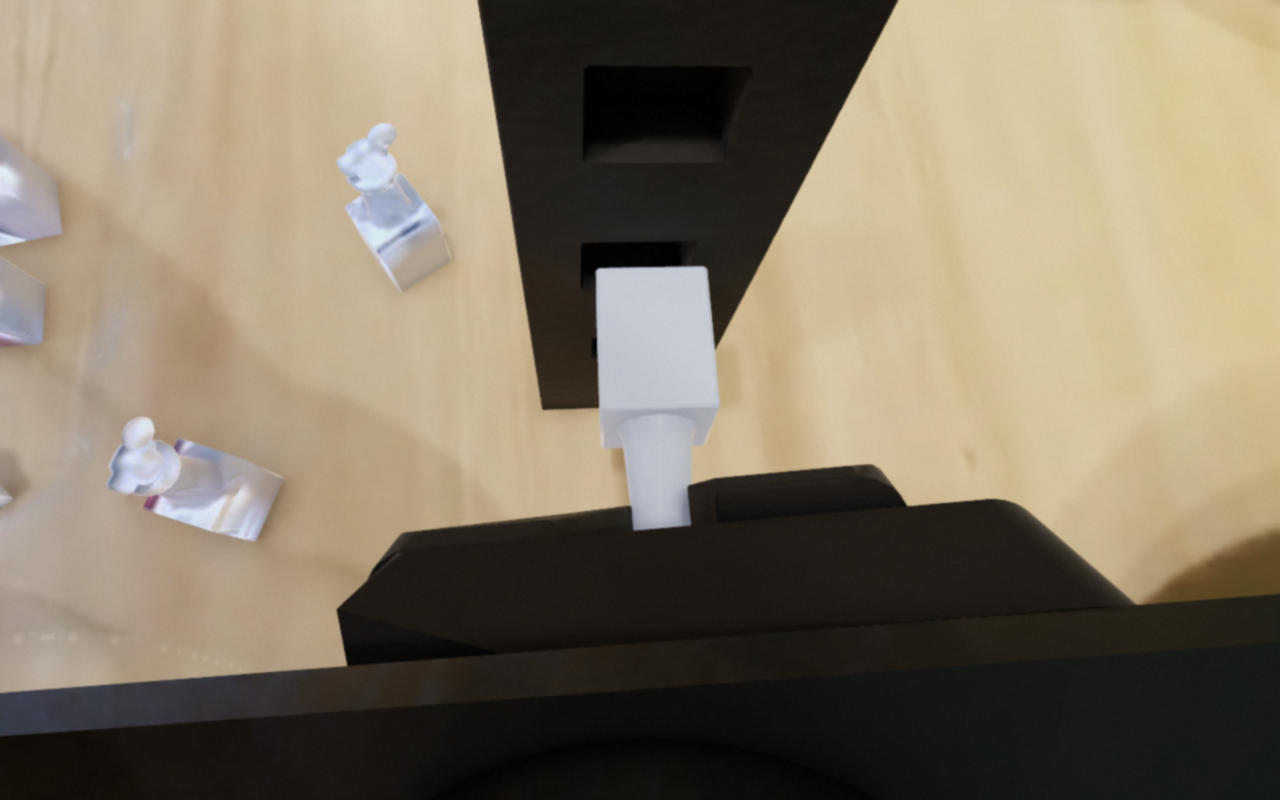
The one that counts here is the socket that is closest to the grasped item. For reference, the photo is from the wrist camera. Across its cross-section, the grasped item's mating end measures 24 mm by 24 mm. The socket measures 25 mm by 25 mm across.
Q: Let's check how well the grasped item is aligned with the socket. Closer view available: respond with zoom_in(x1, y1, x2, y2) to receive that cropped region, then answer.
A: zoom_in(430, 180, 860, 610)
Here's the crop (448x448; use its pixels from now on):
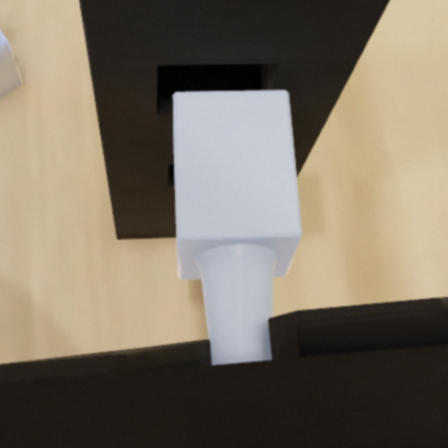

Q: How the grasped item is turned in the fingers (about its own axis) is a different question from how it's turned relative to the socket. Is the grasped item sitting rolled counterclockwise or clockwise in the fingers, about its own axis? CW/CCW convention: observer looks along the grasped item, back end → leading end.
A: Clockwise

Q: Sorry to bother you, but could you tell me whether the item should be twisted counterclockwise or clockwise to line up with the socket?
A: Clockwise

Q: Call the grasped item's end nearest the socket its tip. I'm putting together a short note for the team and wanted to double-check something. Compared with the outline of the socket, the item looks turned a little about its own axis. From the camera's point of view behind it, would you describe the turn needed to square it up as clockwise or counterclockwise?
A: Clockwise

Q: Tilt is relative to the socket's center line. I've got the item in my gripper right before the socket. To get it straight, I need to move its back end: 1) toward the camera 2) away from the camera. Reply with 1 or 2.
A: 2

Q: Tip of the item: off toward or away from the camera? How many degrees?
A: Away, 7°

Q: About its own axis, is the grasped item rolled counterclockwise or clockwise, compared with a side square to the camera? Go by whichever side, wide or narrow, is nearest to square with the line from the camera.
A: Clockwise
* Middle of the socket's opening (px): x=214, y=91
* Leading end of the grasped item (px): x=227, y=118
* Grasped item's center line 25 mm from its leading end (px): x=234, y=223
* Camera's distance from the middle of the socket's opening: 18.0 cm
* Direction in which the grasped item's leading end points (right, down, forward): [-0.05, -0.92, 0.39]

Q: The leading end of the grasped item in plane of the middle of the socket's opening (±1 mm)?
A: No
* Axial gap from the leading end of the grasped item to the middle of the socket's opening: 6.1 mm
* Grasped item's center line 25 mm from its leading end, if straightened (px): x=234, y=228
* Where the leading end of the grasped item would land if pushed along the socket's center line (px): x=226, y=93
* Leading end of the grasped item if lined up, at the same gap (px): x=215, y=116
